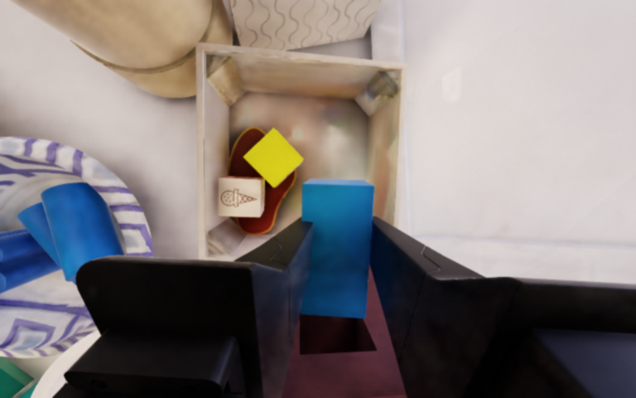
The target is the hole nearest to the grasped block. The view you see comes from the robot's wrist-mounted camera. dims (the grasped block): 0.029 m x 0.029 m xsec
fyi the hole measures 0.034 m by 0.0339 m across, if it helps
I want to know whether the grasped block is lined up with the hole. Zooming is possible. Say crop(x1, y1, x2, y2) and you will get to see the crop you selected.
crop(220, 120, 470, 370)
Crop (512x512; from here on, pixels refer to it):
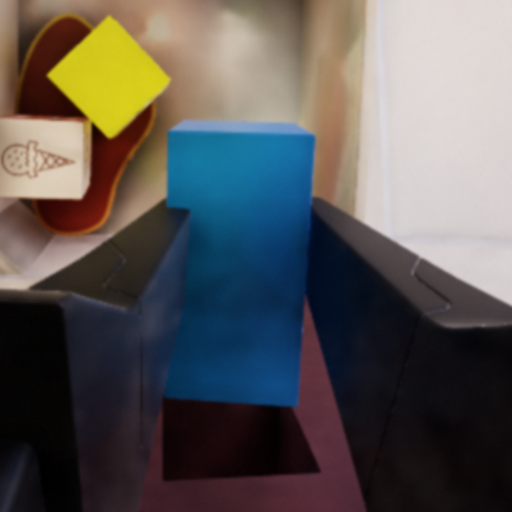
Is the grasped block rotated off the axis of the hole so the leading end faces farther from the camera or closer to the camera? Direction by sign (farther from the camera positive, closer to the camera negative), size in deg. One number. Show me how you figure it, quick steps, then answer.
If it were straight, the grasped block would be seen about 61° from end-on
It's seen about 57° from end-on
Its back end leans 61 - 57 = 4° closer to the camera, so its leading end points farther from the camera
Answer: 4
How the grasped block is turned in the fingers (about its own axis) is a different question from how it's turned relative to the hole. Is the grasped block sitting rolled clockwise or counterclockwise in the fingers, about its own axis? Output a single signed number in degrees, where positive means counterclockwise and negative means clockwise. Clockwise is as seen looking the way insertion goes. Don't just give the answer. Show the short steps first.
Across its leading end, its midline runs from [172, 359] to [289, 367]
Square in the fingers, that would run from [172, 361] to [289, 365]
So it's rolled about 3° clockwise
Answer: -3
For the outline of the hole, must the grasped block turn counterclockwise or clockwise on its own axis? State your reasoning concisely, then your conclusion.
Across its leading end, its midline runs from [172, 359] to [289, 367]
Matched to the hole, that would run from [172, 365] to [287, 361]
So it's rolled about 9° clockwise
Answer: counterclockwise
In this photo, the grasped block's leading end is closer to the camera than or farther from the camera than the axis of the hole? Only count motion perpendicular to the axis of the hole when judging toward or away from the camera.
farther
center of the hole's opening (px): [231, 423]
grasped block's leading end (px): [230, 363]
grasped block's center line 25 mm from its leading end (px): [234, 267]
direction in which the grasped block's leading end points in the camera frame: [-0.02, 0.99, 0.17]
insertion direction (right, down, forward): [-0.01, 1.00, 0.09]
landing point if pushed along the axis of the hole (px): [229, 419]
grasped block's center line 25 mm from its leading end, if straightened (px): [232, 264]
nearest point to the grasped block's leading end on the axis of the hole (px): [232, 367]
